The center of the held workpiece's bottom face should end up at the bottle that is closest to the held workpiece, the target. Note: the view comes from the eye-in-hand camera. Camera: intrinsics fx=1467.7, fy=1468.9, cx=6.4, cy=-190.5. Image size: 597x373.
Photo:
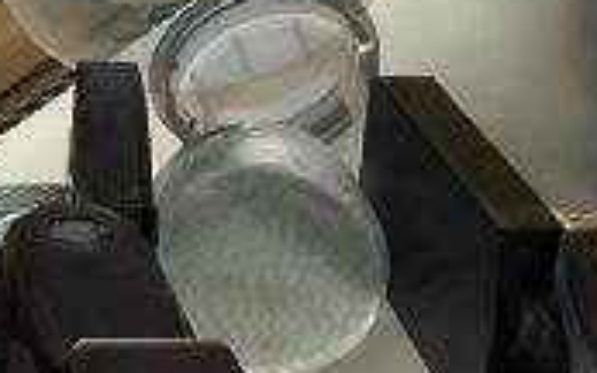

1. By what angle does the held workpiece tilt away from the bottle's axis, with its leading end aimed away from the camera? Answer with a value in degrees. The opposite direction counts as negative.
19

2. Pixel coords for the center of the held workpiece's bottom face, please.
[252, 229]

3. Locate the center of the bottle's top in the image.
[286, 125]

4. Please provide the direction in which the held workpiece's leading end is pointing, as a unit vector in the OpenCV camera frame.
[-0.02, -0.25, 0.97]

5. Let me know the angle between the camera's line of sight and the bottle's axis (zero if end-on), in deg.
48 deg

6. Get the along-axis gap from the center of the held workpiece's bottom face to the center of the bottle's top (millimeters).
14.8 mm

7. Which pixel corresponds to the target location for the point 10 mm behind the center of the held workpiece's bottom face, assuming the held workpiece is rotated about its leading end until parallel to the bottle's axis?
[277, 302]

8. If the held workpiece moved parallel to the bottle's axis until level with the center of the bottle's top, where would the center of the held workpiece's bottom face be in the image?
[220, 134]
